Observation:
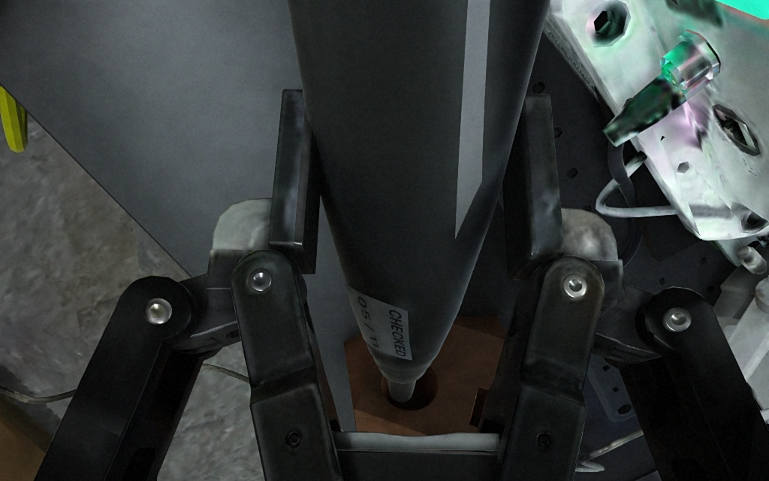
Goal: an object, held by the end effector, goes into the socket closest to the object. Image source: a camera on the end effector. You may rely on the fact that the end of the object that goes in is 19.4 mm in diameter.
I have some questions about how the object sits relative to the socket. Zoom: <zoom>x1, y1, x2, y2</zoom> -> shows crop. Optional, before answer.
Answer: <zoom>290, 240, 510, 460</zoom>
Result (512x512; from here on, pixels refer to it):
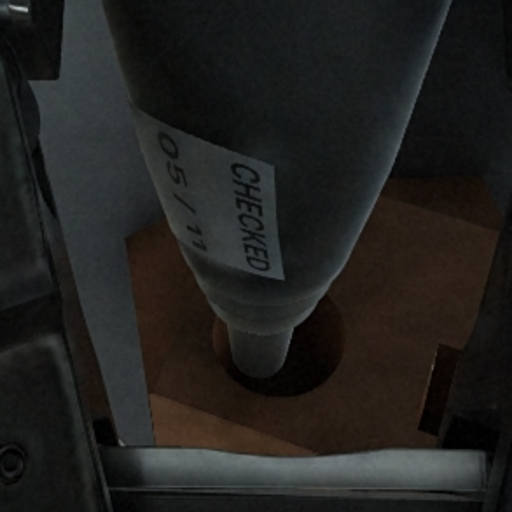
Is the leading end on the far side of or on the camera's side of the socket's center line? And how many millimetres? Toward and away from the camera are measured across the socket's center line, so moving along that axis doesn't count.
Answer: camera's side, 5 mm
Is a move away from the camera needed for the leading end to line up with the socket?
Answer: yes
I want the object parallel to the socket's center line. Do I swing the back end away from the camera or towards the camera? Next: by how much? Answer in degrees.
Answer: away, 3.0°
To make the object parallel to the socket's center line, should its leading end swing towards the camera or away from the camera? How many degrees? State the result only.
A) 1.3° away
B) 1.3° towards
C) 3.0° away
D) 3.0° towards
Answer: D
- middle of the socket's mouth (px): (279, 334)
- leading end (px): (259, 352)
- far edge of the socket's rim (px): (280, 275)
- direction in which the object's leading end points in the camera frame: [0.01, 0.62, 0.79]
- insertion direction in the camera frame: [0.02, 0.66, 0.75]
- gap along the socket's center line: 3 mm
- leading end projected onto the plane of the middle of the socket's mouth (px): (259, 359)
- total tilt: 3.1°
